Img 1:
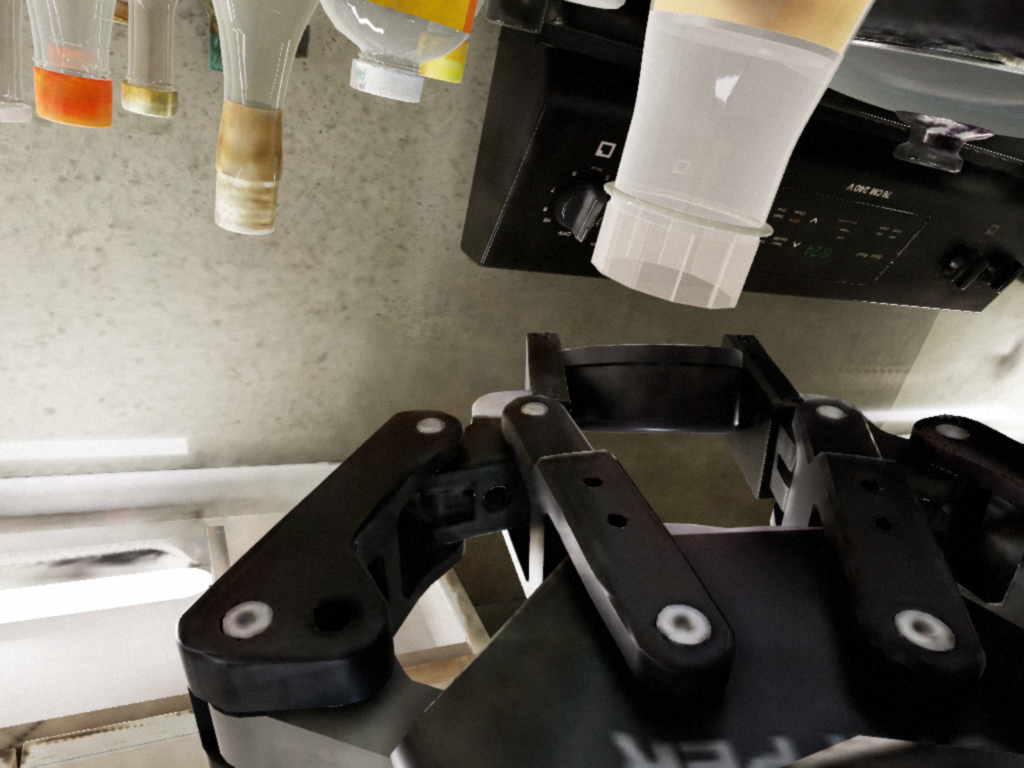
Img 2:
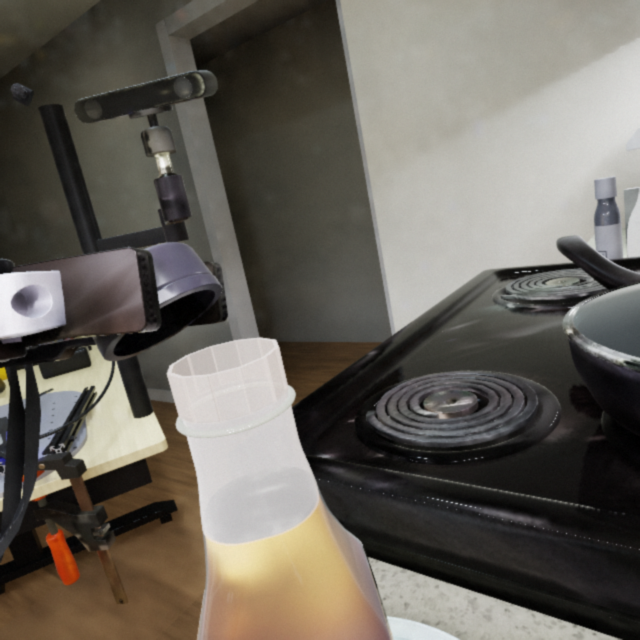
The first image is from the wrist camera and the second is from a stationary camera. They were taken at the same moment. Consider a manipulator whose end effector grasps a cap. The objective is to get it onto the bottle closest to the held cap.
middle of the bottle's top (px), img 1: (664,280)
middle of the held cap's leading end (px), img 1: (646,352)
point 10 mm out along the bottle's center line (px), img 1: (651,319)
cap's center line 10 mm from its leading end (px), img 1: (646,397)
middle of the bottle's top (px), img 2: (223,356)
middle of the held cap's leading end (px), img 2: (166,323)
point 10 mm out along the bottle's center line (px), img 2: (216,325)
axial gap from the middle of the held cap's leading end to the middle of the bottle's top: 0.0136 m
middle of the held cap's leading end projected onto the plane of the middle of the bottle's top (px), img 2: (178,364)
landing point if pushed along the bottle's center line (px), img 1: (665,296)
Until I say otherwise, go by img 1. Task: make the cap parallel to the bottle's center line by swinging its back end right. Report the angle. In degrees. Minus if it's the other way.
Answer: -18
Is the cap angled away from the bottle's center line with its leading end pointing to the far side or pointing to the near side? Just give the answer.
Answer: far side
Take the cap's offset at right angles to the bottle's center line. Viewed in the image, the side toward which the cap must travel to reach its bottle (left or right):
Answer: Left
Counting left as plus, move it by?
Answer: 1.3 mm
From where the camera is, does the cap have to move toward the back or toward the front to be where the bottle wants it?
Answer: back
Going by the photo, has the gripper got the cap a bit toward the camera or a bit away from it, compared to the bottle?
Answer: A bit toward the camera, 14.6 mm.
